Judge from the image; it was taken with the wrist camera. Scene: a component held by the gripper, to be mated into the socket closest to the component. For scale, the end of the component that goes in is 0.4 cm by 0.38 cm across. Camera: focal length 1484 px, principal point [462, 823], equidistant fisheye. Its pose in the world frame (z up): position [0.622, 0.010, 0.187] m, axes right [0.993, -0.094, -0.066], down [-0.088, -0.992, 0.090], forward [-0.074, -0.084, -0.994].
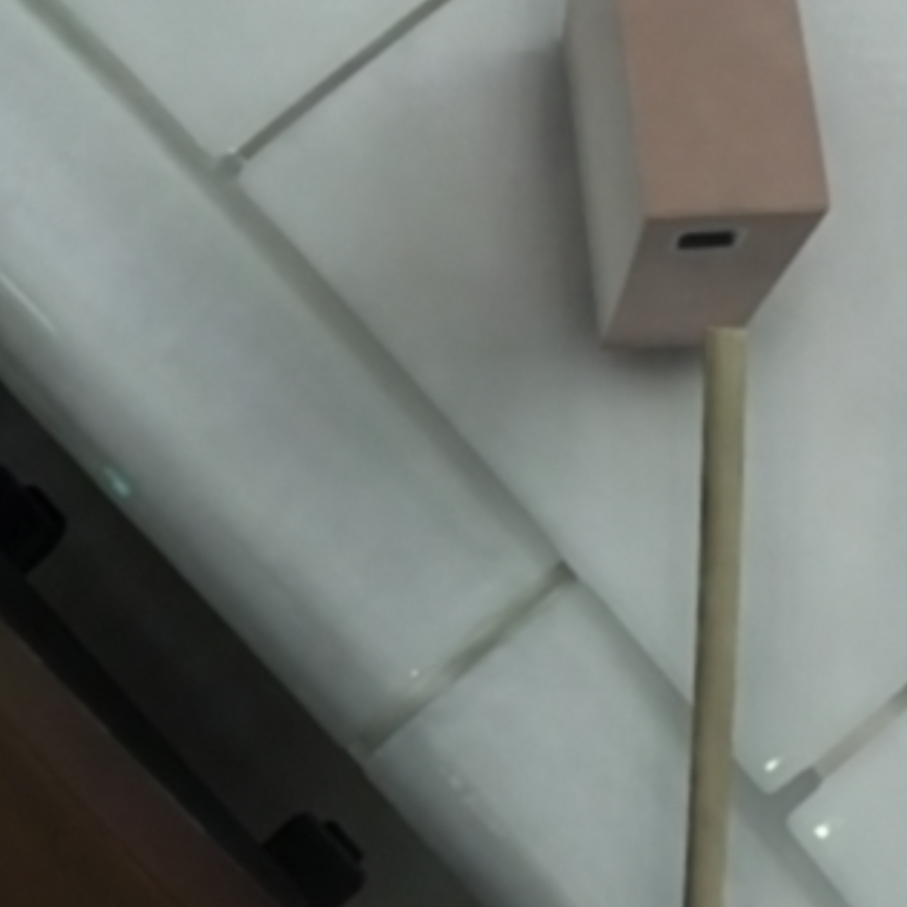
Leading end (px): [725, 329]
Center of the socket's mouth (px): [707, 240]
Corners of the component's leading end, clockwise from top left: [704, 328], [743, 329], [747, 330], [707, 329]
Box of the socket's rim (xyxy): [674, 229, 742, 250]
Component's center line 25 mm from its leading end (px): [719, 580]
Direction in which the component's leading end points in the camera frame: [-0.01, -0.94, -0.35]
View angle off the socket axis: 73.3°
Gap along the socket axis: 9.2 mm
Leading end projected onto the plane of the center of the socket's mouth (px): [714, 240]
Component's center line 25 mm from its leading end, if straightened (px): [753, 584]

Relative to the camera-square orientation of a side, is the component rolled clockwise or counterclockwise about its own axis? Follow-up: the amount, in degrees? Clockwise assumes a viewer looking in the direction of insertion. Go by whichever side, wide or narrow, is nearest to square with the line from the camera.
Hard to tell from this view: somewhere between 21.0° clockwise and 11.0° counterclockwise. A closer look or another angle would help.

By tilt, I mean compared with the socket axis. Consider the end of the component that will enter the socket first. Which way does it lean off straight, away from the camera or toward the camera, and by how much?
Toward the camera, 14.6°

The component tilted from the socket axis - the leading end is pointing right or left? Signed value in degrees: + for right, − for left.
7.8

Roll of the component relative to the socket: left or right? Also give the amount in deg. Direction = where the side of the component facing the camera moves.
Can't tell exactly from this view: somewhere between 11.0° left and 22.0° right. I'd look again from closer, or from another side.

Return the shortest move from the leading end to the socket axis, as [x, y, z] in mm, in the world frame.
[-0.7, 0.0, 0.2]

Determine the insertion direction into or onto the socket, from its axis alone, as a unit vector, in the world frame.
[0.00, 1.00, 0.00]

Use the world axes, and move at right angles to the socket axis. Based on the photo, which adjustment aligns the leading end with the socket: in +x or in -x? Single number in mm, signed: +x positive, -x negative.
-0.7

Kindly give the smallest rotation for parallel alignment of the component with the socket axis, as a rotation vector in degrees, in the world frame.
[-15, 0, 6]

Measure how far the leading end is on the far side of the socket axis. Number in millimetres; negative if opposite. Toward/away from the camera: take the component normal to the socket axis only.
0.3
